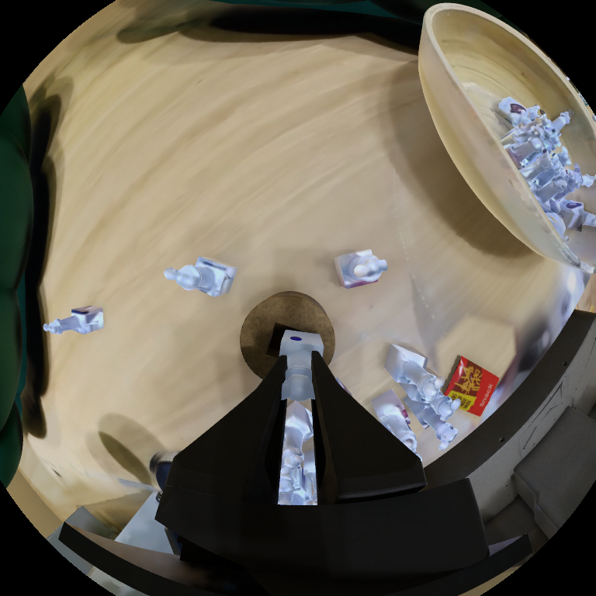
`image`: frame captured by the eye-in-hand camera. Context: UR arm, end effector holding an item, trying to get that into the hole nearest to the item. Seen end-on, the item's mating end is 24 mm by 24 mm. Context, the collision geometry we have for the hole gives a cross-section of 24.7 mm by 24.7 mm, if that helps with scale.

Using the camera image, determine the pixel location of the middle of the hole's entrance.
(286, 343)

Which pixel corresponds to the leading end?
(300, 348)

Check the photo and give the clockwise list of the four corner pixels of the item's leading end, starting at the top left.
(285, 329), (320, 334), (314, 366), (281, 362)

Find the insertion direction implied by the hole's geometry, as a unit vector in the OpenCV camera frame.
[0.03, -0.10, 0.99]

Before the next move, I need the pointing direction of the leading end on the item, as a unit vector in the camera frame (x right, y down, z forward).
[0.02, -0.05, 1.00]

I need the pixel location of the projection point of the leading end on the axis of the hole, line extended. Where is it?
(286, 344)

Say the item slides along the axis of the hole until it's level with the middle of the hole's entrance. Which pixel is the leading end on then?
(300, 347)

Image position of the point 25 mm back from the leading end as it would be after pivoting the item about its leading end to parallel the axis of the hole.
(299, 361)

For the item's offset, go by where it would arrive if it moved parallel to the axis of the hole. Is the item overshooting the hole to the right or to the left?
right

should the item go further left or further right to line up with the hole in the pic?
further left

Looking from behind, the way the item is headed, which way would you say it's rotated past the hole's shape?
Counterclockwise.

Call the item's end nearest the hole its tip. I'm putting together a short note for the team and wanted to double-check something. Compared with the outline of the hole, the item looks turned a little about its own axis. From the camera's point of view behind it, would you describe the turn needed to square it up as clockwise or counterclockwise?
Clockwise

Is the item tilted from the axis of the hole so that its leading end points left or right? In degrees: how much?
0°

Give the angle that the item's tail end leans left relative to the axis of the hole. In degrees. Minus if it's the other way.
0

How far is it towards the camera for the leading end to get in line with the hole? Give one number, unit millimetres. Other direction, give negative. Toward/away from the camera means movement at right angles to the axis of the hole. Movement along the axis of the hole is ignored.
1

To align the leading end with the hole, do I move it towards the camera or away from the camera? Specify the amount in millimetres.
1 mm towards

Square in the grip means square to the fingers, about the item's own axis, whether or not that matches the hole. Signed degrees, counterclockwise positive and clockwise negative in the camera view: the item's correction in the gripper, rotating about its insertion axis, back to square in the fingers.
8°

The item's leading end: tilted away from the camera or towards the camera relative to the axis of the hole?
Away

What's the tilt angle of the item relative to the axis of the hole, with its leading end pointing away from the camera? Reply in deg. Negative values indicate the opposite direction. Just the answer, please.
3
